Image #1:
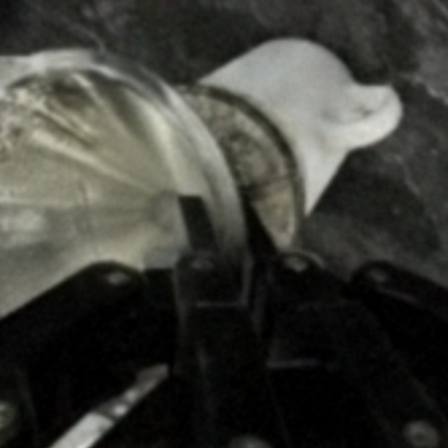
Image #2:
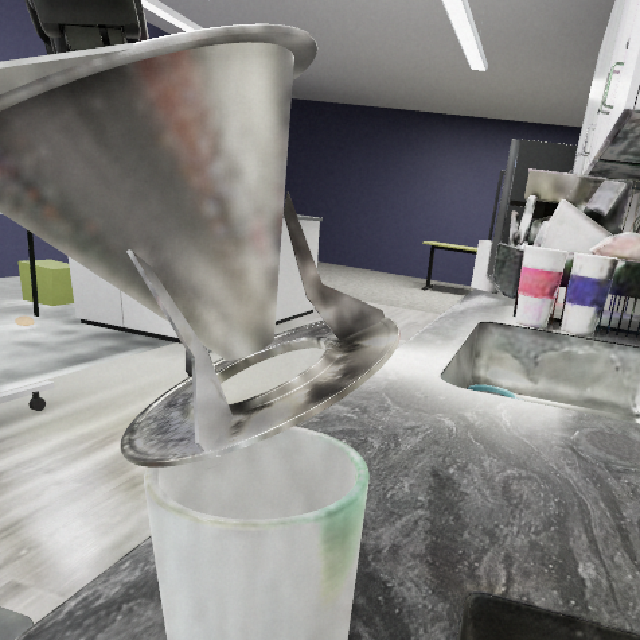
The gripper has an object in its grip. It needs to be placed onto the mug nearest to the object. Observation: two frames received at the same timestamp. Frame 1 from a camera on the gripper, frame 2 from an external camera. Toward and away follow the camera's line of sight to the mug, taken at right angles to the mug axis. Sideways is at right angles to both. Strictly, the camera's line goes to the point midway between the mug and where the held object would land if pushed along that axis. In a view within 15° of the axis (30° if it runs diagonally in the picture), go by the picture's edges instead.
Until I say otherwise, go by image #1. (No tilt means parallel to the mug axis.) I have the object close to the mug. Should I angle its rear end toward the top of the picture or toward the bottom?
Bottom
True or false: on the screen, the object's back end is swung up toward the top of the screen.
True
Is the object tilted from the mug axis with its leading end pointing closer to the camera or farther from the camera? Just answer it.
Farther
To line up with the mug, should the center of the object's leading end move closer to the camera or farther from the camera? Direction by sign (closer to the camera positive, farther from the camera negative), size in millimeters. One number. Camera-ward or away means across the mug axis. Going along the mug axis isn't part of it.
0.7
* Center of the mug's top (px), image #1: (226, 171)
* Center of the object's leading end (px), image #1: (182, 208)
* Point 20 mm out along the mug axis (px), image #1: (203, 192)
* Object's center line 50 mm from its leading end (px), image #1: (120, 224)
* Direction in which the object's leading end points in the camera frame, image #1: [0.55, -0.05, 0.83]
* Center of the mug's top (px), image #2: (263, 464)
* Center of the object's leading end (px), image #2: (265, 379)
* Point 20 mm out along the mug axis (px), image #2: (264, 415)
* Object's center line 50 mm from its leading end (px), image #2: (191, 234)
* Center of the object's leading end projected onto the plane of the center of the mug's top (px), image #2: (263, 466)
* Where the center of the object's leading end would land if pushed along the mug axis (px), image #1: (223, 170)
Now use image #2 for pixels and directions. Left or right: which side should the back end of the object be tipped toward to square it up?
Right
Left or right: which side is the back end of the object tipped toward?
Left
